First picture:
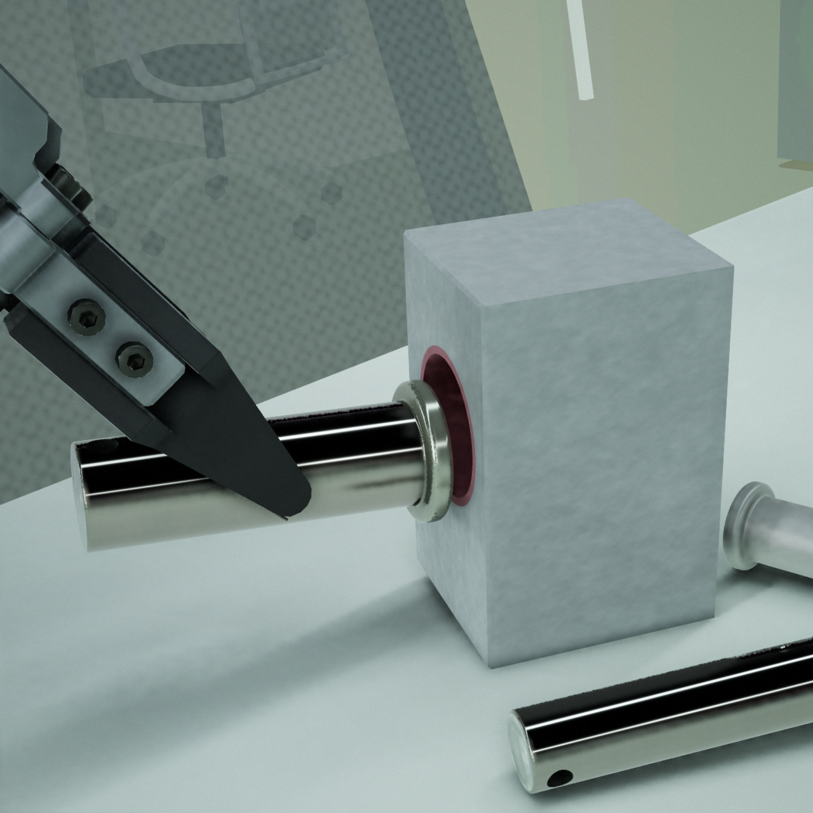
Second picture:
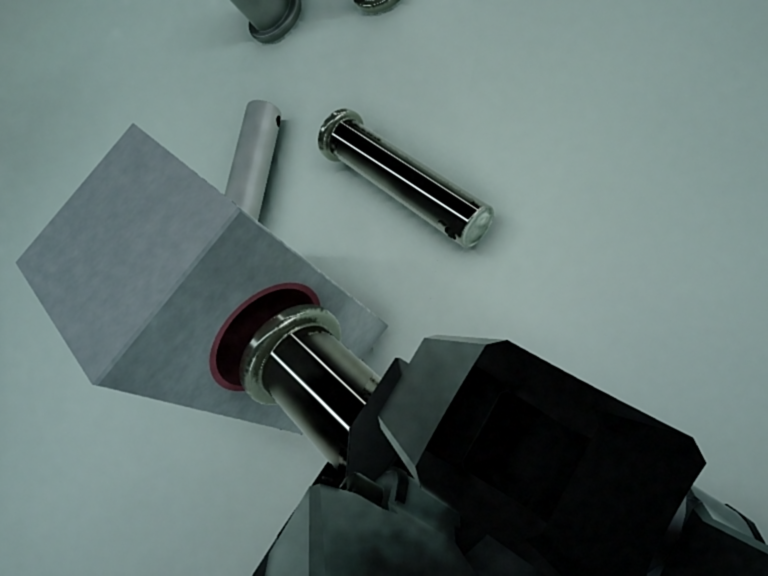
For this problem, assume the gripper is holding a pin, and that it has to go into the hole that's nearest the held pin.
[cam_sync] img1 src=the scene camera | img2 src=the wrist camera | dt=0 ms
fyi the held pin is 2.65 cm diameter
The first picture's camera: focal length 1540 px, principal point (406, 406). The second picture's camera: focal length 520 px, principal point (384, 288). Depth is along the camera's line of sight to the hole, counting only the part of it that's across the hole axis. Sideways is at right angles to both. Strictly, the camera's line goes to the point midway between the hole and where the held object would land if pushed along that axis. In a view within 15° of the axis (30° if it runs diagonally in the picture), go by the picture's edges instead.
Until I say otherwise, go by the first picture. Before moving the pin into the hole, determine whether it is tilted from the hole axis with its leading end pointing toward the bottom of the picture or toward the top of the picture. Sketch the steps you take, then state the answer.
Leading end at (431, 449)
50 mm back along its center line: (163, 486)
If it were straight, that would be at (164, 500)
The difference has a component of 13.7 px toward the top of the picture
At about 5.66 px/mm, that's 13.7 / 5.66 = 2.4 mm
Its rear end leans asin(2.4 / 50) = 3° that way, so its leading end points toward the bottom of the picture
Final answer: Down
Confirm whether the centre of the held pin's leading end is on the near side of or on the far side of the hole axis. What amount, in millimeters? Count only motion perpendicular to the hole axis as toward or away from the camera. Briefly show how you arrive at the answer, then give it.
The first picture: leading end at (431, 449), hole at (446, 425)
The second picture: leading end at (288, 350), hole at (269, 338)
Let g be the gap along the axis, d the offset away from the first picture's camera, and s the offset downward in the first picture
s ≈ 3.8 mm
In the first picture it looks 3.7 mm out along the axis: 0.96 g + 0.29 d = 3.7
In the second picture it looks -1.1 mm across the axis (down is positive): 0.77 d - 0.64 s = -1.1
Solving: g = 3.3 mm, d = 1.7 mm
Final answer: Far side, 1.7 mm
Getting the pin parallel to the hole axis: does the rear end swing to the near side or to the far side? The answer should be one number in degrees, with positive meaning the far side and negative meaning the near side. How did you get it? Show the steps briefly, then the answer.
Leading end at (431, 449)
50 mm back along its center line: (163, 486)
If it were straight, that would be at (164, 500)
The difference has a component of 0.8 px to the near side
At about 0.62 px/mm, that's 0.8 / 0.62 = 1.3 mm
Its rear end leans asin(1.3 / 50) = 1° that way, so its leading end points to the far side
Final answer: +1
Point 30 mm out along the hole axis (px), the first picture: (289, 454)
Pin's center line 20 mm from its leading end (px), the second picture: (339, 401)
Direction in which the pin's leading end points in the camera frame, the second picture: [-0.66, -0.49, 0.58]
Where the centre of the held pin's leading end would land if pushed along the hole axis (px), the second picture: (280, 342)
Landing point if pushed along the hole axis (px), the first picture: (447, 446)
